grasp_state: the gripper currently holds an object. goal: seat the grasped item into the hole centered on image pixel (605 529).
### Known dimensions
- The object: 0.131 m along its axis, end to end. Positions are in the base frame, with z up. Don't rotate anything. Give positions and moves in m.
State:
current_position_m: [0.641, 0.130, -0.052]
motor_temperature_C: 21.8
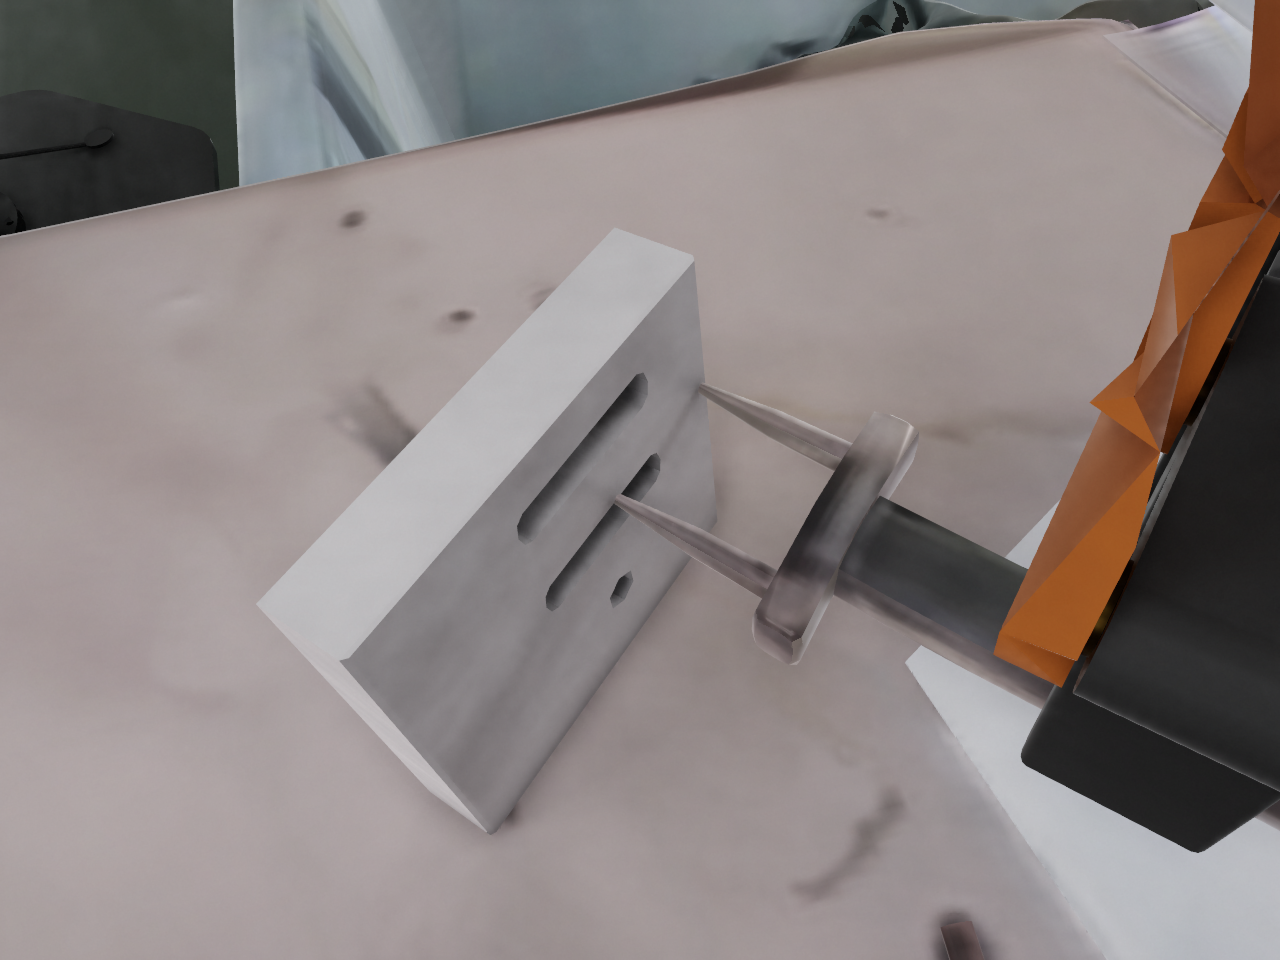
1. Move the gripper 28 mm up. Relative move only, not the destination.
[0.000, 0.000, 0.028]
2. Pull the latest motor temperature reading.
21.8 C
